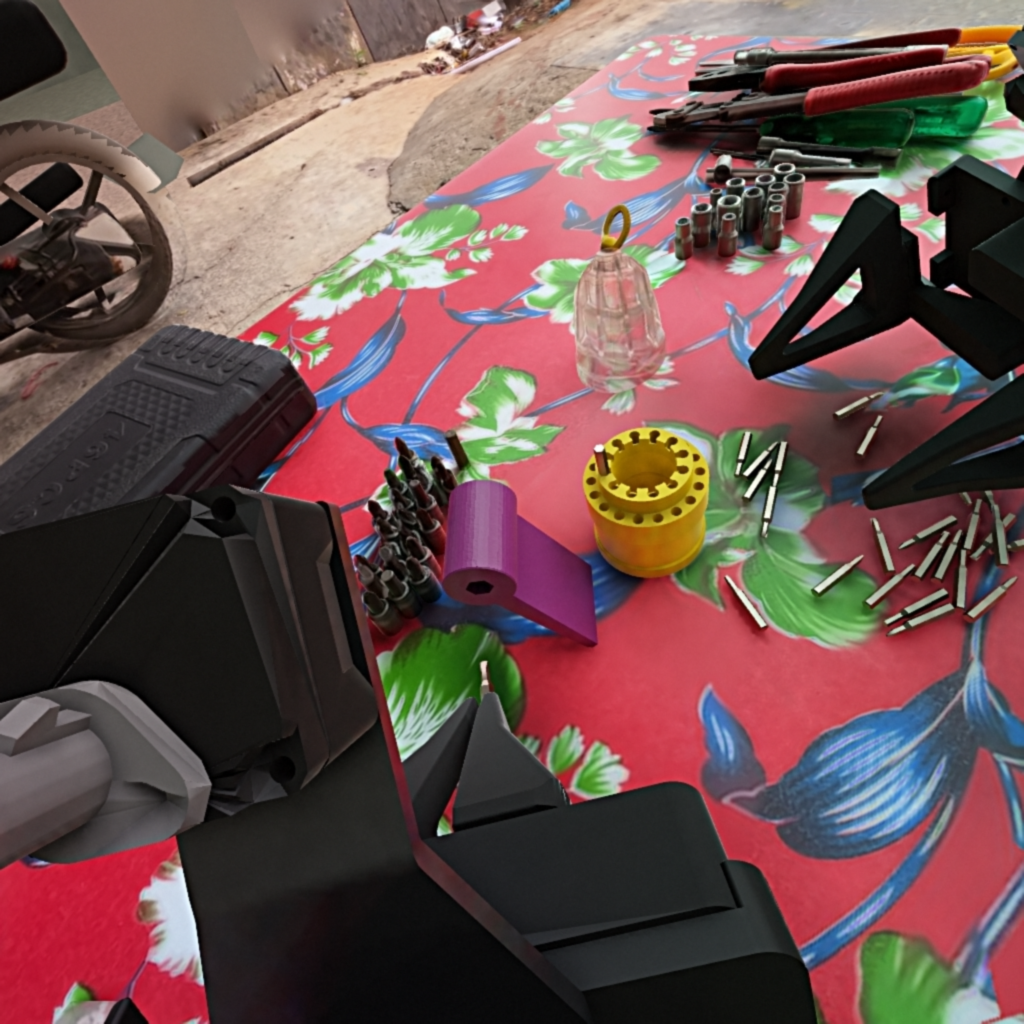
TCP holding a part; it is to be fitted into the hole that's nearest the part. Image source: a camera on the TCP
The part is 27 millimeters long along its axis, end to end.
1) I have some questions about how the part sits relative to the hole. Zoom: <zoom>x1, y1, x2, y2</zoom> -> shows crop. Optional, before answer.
<zoom>400, 540, 600, 740</zoom>
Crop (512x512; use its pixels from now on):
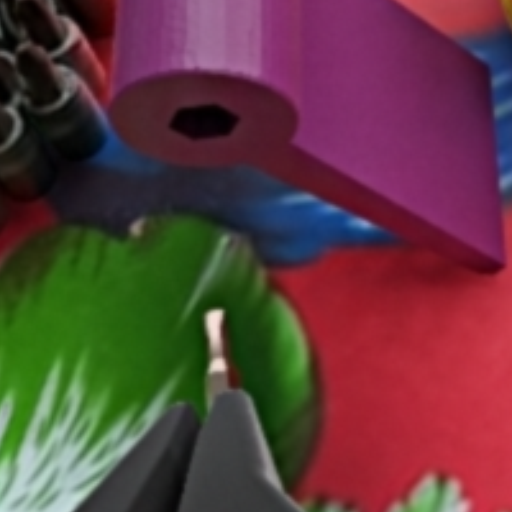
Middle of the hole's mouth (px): [204, 122]
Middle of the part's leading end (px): [214, 311]
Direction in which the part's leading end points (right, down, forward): [-0.14, -0.74, 0.66]
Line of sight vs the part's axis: 62 degrees
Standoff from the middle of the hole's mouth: 29.2 mm
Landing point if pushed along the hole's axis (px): [220, 110]
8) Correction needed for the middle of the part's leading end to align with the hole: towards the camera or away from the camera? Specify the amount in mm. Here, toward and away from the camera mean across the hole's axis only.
Away, 3.4 mm
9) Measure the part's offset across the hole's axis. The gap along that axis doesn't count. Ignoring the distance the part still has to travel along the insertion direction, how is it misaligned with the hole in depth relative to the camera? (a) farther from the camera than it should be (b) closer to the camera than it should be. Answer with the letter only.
b
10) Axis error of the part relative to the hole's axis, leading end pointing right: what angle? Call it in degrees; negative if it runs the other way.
-8
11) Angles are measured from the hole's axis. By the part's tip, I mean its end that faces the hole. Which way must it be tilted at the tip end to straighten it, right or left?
right
